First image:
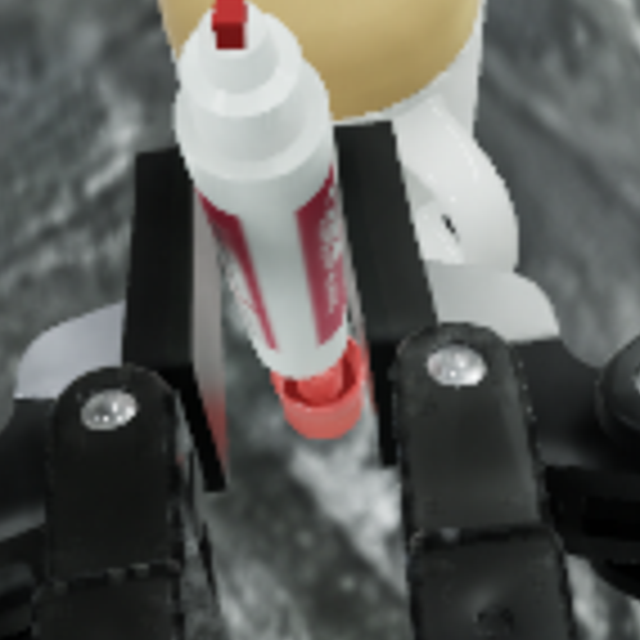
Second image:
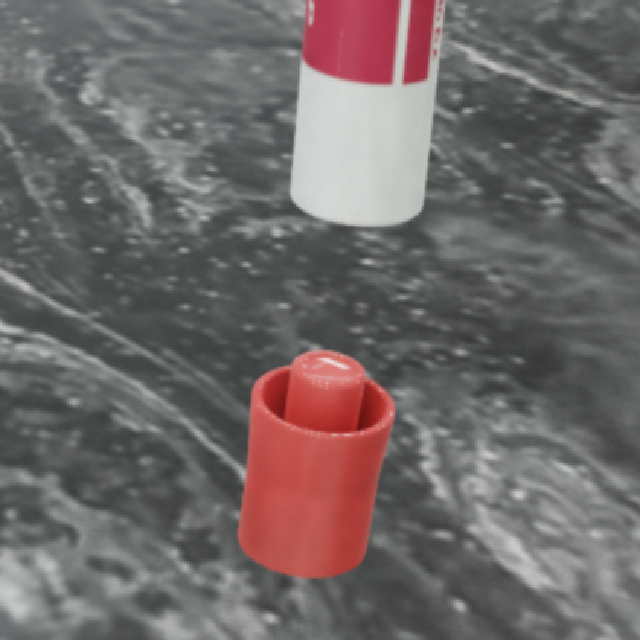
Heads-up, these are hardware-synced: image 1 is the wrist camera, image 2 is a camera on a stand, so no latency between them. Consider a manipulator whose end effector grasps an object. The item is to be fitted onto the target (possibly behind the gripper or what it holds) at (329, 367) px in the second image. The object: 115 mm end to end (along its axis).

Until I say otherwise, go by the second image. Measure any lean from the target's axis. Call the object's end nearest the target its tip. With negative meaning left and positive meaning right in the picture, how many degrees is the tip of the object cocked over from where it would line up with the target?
3°

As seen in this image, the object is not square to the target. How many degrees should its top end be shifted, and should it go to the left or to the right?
3 degrees, to the right

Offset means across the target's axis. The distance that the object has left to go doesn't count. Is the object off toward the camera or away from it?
away

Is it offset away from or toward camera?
Away

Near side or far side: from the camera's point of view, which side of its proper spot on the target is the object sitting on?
Far side

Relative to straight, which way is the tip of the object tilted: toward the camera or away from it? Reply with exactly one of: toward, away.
toward

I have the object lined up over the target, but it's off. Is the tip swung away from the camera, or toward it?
Toward the camera.

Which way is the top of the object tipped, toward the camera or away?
away
